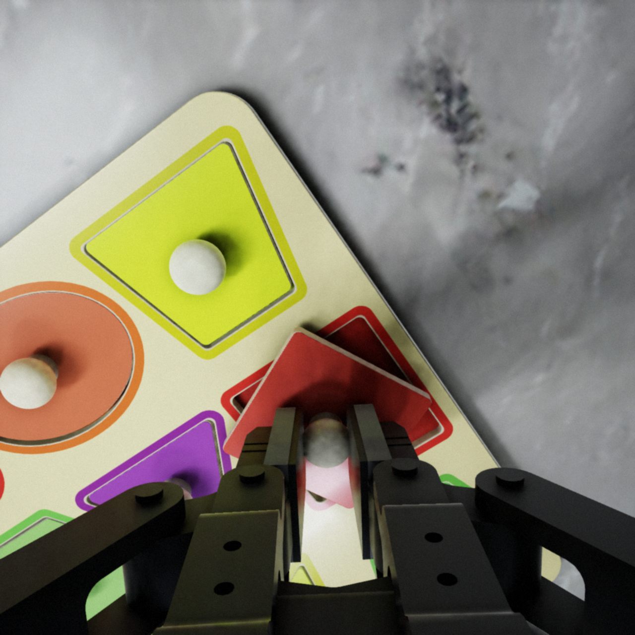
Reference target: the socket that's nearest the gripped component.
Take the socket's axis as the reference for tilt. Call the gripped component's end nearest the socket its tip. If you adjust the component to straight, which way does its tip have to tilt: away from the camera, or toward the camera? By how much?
Away from the camera, 2 degrees
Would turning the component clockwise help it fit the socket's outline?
Yes.
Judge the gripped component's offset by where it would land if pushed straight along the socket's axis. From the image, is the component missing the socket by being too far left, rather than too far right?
Yes
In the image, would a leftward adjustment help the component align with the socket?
No
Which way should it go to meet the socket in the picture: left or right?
Right
